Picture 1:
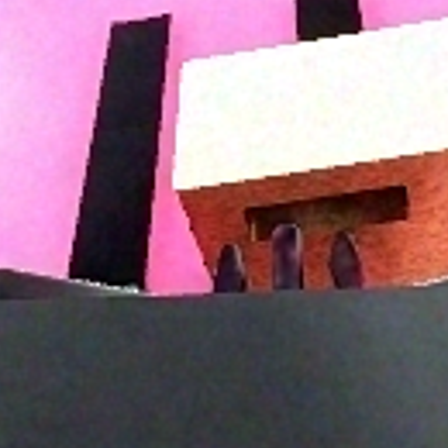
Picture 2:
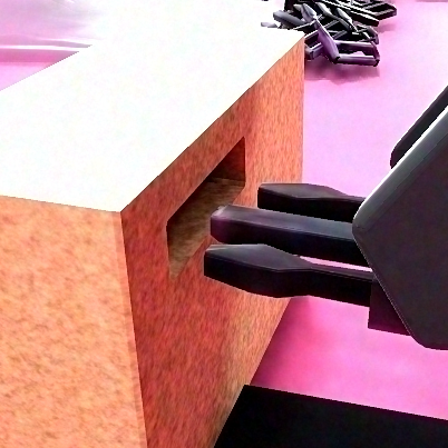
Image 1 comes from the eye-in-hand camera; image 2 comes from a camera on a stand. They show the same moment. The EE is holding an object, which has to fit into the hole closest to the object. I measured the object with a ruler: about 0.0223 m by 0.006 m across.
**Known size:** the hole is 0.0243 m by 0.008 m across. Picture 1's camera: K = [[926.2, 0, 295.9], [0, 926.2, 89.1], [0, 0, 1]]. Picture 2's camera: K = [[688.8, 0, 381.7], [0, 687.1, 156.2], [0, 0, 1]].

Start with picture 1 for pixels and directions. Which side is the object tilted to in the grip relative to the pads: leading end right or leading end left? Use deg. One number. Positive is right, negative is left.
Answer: 0

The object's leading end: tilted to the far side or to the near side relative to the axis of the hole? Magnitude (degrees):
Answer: Near side, 1 degree
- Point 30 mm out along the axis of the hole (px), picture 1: (343, 397)
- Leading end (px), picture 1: (286, 230)
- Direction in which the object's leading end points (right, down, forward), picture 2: [-0.98, -0.15, 0.12]
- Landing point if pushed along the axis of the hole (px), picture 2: (191, 217)

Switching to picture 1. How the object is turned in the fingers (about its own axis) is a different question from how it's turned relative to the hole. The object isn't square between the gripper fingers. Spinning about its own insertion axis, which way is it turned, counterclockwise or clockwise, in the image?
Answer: counterclockwise

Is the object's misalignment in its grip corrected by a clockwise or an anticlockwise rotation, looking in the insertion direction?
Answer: Clockwise
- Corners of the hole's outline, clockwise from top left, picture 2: (244, 134), (245, 185), (170, 284), (165, 222)

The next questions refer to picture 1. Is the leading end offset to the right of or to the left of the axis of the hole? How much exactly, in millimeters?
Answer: Left, 6.1 mm

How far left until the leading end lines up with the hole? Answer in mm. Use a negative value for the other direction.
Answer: -6.1
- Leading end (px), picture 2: (215, 221)
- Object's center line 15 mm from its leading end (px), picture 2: (341, 242)
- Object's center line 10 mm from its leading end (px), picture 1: (288, 287)

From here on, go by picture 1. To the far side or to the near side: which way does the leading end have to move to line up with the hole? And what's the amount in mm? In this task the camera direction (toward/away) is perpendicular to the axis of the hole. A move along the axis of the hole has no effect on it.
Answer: Far side, 0.3 mm
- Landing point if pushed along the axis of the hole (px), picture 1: (286, 215)
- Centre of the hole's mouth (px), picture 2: (211, 201)

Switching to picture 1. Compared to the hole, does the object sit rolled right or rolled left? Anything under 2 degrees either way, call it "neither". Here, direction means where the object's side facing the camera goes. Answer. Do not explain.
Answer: Right
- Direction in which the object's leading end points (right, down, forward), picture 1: [-0.04, -0.68, 0.74]
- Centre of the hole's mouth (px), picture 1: (327, 214)
